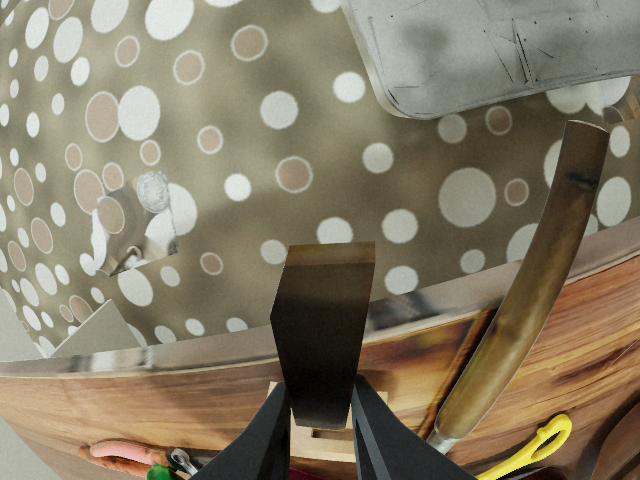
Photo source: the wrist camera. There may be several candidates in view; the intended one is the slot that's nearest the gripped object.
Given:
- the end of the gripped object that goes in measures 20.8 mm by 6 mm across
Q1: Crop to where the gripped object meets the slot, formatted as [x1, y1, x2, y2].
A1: [240, 290, 430, 480]
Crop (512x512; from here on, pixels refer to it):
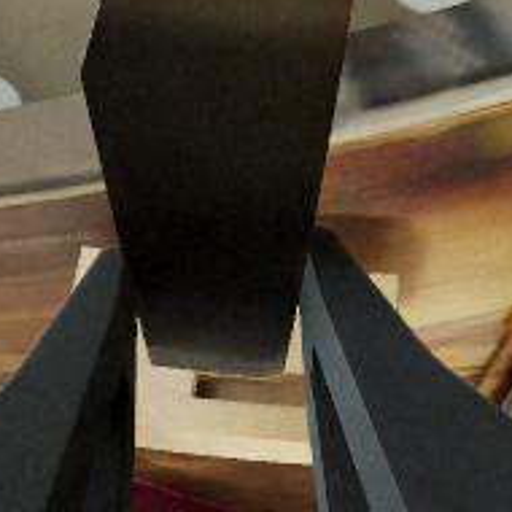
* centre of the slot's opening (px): (248, 386)
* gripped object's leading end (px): (218, 356)
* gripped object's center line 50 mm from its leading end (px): (216, 216)
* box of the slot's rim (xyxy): [189, 363, 307, 407]
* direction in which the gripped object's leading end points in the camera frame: [0.01, 0.77, 0.64]
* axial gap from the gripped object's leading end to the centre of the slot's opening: 34.2 mm
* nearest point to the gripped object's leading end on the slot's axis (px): (249, 326)
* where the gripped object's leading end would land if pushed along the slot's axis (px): (223, 411)

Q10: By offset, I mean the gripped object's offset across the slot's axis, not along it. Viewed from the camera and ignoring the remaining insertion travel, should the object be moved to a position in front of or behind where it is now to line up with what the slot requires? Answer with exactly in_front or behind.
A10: behind

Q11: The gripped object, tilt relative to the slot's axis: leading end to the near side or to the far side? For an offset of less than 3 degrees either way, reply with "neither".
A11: neither

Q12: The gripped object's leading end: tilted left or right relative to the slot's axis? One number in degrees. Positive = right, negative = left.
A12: -1.3

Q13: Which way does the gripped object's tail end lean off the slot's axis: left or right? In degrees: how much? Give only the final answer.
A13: right, 1.3 degrees
